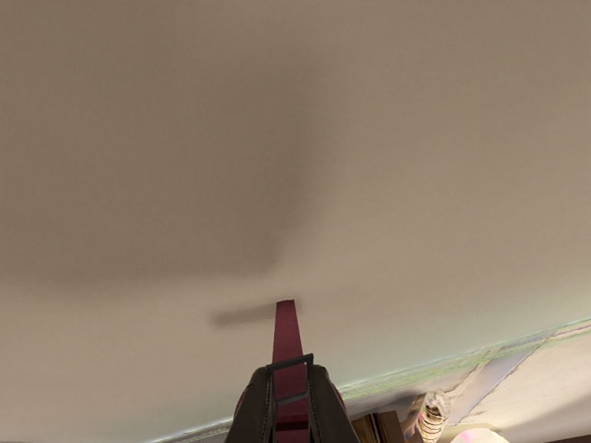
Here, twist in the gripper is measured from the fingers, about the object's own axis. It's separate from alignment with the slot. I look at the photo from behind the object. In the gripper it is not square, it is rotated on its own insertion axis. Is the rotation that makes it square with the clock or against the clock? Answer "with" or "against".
with
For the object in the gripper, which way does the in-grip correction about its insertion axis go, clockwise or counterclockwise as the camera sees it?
clockwise
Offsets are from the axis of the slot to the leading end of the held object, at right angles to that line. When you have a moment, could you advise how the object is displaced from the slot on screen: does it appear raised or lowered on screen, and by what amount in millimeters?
Raised, 2 mm
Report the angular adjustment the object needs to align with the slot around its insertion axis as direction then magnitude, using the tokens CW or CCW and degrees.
CW 13
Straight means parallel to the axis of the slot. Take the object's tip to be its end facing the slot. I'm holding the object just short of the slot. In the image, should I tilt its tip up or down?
Up
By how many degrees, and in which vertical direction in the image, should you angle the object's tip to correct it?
18° up
